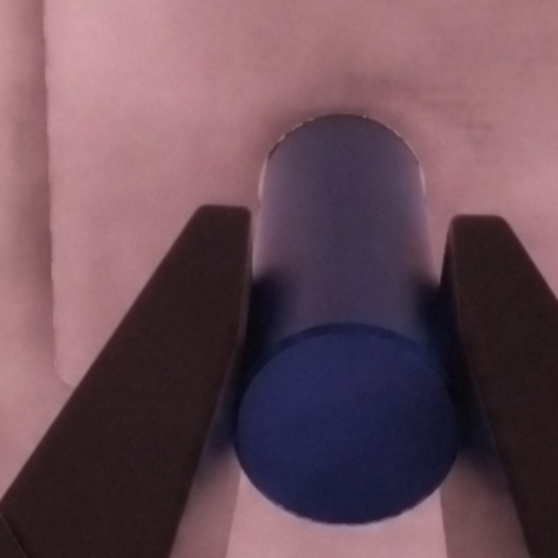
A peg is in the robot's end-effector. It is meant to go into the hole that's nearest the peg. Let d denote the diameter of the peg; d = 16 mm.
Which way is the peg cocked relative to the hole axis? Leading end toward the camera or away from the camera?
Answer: Toward
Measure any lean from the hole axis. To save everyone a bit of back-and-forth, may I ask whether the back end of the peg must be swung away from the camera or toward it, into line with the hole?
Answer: Toward
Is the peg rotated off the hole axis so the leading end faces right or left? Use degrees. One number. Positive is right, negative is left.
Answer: -1
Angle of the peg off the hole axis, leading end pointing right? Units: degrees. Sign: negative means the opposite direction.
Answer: -1
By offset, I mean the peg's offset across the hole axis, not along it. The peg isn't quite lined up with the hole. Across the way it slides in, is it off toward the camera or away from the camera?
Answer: toward
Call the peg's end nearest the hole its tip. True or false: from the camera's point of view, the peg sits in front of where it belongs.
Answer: True
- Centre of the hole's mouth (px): (341, 196)
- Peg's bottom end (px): (342, 189)
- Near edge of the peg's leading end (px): (343, 112)
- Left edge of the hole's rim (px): (258, 195)
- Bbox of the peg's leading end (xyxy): [262, 112, 421, 262]
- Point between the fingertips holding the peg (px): (329, 253)
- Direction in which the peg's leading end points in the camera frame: [0.04, -0.40, 0.92]
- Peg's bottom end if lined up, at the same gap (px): (341, 206)
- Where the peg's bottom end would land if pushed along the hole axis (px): (342, 179)
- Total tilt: 2°
